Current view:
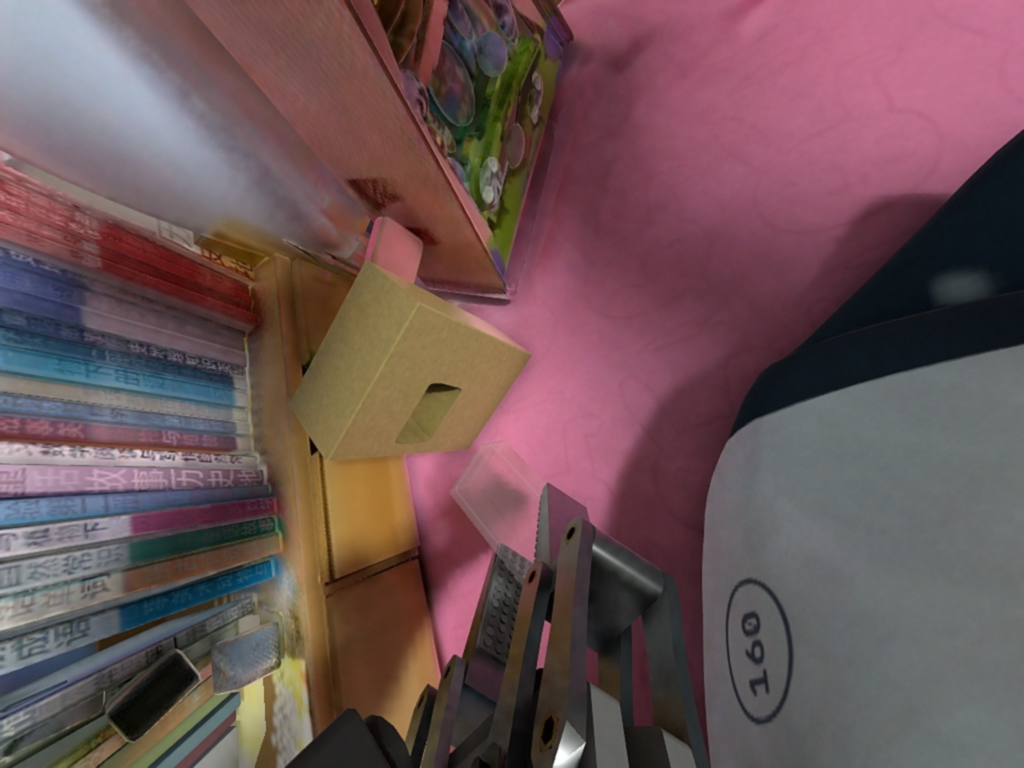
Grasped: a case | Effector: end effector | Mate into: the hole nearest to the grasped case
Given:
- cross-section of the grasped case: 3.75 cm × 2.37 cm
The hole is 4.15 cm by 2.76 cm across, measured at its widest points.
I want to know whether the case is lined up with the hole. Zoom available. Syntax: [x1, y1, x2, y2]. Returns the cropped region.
[360, 350, 620, 610]
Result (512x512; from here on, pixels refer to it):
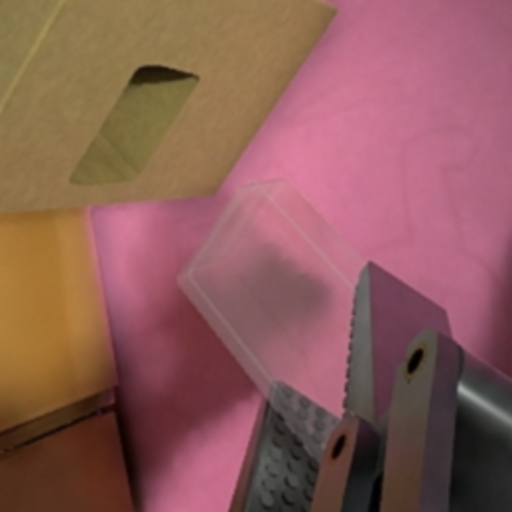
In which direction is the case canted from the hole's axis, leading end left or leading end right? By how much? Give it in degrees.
right, 3 deg
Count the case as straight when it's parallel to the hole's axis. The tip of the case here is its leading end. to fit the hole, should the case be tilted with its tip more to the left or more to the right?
left
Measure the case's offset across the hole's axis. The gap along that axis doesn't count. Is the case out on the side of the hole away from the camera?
Yes
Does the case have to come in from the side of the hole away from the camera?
Yes
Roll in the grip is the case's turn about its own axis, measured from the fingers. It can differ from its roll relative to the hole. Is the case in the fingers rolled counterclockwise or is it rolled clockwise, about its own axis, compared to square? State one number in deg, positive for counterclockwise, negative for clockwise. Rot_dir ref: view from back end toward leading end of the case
1
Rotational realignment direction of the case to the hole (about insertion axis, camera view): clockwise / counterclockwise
clockwise
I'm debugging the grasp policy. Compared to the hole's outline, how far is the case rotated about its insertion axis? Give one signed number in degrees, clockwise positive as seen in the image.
-6°
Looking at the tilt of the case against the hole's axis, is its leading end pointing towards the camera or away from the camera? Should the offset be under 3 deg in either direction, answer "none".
none
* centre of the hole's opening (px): (137, 127)
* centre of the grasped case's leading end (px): (228, 224)
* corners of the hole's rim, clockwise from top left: (140, 62), (203, 74), (134, 183), (64, 186)
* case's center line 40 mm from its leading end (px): (324, 334)
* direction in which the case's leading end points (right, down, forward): [-0.66, -0.61, 0.44]
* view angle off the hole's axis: 57 deg
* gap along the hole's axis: 33.8 mm
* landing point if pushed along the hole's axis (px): (157, 150)
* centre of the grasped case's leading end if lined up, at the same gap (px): (212, 205)
